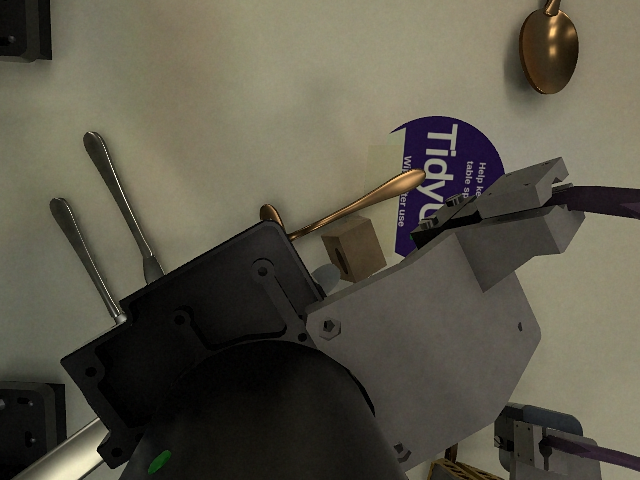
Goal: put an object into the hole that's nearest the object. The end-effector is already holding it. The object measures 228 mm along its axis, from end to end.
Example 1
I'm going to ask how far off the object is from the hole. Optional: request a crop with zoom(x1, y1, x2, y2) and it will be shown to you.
zoom(290, 200, 390, 300)
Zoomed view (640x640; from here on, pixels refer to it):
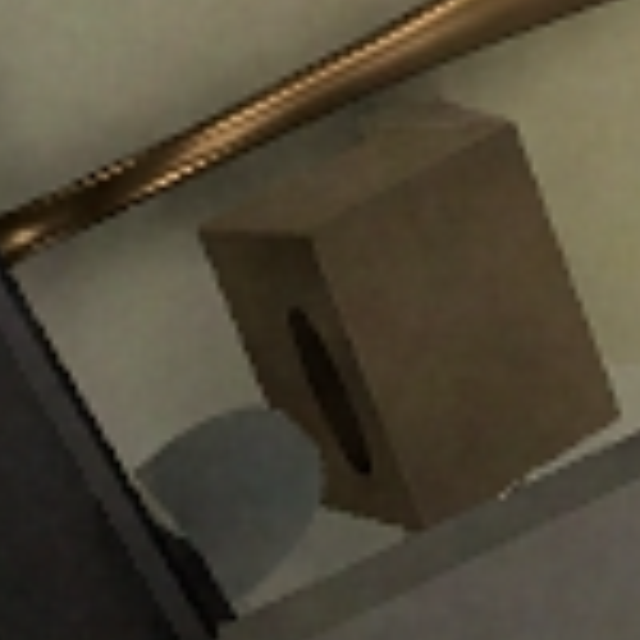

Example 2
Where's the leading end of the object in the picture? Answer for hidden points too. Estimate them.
(306, 444)

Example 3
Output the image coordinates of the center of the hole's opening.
(329, 392)

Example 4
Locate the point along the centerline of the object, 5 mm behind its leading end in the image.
(269, 471)

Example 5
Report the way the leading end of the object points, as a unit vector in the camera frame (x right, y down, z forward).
[0.75, -0.49, 0.45]

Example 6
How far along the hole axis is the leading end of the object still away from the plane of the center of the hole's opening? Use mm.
9.5 mm

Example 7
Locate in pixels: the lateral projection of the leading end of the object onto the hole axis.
(257, 433)

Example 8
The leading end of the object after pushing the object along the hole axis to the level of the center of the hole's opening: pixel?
(381, 401)

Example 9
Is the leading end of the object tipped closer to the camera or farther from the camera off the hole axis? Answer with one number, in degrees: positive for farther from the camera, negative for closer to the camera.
3

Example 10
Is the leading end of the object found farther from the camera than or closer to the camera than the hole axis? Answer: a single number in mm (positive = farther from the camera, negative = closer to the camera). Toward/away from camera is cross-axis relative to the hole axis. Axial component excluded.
-9.6

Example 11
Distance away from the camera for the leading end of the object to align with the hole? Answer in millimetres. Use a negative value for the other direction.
9.6

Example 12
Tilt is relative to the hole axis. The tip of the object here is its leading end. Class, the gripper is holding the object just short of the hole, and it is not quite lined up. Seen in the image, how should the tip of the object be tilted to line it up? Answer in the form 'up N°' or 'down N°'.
down 6°

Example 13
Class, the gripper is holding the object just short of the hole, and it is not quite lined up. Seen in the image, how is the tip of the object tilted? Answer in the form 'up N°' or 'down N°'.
up 6°

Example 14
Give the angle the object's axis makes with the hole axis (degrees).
6 degrees
